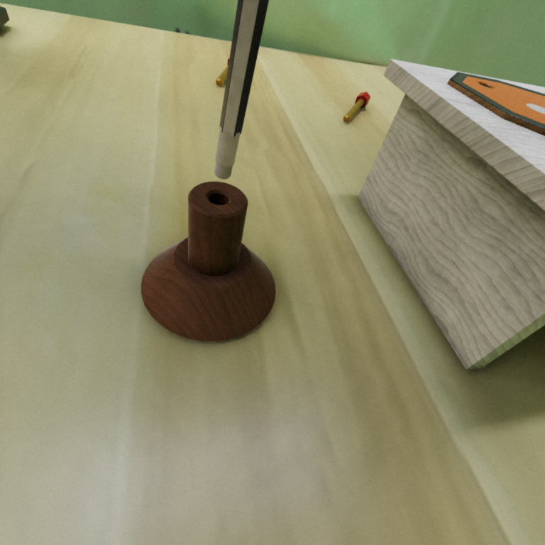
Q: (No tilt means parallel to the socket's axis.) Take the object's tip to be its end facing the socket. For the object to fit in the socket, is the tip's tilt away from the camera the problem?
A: Yes
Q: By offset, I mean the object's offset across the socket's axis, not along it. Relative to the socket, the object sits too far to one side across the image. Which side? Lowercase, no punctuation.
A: right
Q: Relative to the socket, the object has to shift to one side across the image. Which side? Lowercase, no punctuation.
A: left
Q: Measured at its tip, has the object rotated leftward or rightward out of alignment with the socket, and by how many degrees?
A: Leftward, 4°
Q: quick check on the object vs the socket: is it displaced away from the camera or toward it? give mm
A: toward the camera, 2.7 mm
